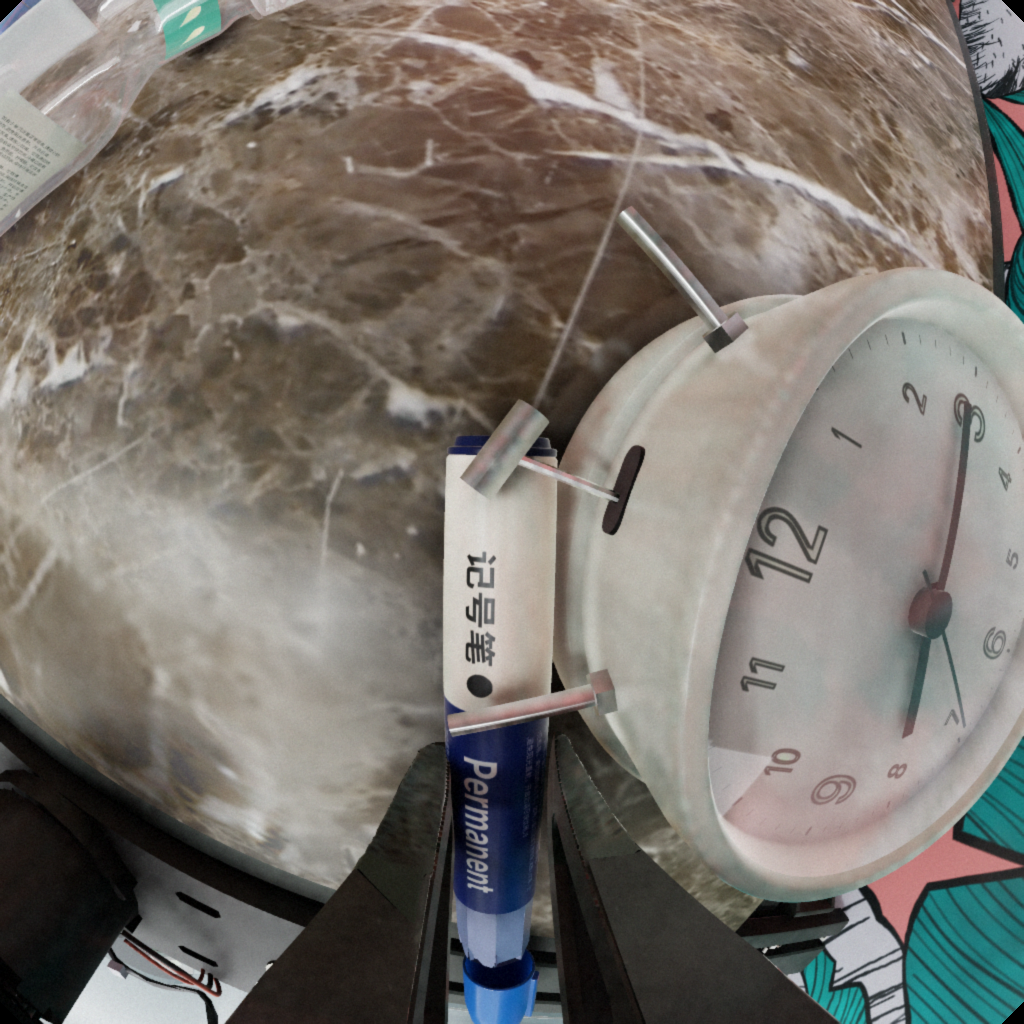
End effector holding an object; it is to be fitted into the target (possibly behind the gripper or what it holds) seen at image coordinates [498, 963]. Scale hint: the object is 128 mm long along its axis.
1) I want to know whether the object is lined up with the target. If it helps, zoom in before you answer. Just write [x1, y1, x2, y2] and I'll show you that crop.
[380, 754, 650, 1024]
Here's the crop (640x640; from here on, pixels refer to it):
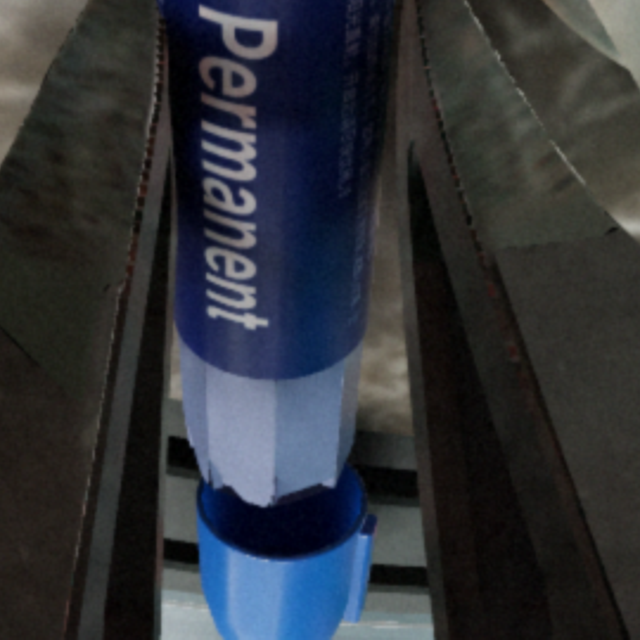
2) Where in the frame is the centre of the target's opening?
(281, 496)
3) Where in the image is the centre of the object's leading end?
(271, 446)
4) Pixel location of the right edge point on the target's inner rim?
(362, 497)
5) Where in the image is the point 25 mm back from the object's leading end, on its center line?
(272, 324)
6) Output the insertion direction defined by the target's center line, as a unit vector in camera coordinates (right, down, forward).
[-0.04, 1.00, 0.06]
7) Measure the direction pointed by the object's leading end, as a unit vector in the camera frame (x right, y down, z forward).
[-0.03, 0.99, 0.12]
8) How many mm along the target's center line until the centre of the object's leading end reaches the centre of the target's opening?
14.2 mm
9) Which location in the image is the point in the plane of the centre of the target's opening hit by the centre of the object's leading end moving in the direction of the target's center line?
(269, 506)
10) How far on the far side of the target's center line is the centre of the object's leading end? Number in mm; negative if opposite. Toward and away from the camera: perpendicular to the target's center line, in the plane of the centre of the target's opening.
-1.7
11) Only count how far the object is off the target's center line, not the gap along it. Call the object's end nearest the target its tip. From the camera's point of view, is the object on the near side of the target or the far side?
The near side.
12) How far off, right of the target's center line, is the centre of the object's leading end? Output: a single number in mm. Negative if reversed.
-1.5
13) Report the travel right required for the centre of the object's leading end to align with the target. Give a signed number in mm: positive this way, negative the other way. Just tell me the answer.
1.5
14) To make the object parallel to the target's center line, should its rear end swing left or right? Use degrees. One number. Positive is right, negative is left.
1
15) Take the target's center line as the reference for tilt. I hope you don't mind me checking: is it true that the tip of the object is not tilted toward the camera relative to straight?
Yes
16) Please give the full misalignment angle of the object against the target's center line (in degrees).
3
